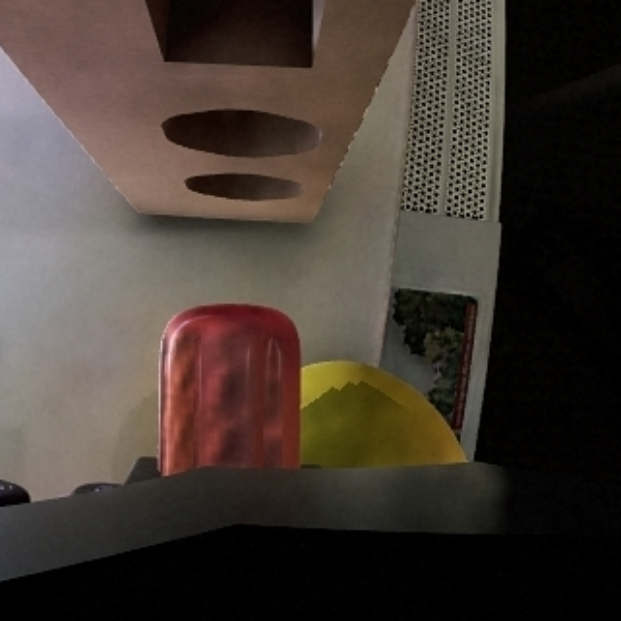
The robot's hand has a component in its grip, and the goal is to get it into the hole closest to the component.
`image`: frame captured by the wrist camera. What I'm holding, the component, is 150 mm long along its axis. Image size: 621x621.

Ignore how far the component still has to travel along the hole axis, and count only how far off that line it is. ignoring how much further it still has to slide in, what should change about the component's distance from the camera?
make it closer
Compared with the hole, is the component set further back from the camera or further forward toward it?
Further back
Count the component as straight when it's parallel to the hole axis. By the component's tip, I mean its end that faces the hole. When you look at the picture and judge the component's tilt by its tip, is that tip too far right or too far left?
The tip is too far left.
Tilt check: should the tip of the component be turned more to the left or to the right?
right
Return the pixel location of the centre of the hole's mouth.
(241, 136)
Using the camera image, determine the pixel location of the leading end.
(231, 304)
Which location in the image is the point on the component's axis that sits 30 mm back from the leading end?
(230, 447)
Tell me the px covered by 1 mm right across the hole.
4.8
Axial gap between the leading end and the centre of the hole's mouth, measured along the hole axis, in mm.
34.4 mm
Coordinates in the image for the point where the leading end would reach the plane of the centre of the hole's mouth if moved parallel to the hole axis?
(241, 144)
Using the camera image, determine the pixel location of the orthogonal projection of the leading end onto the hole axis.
(231, 302)
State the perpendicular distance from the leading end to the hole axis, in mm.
6.1 mm
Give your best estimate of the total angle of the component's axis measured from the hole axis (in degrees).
3°
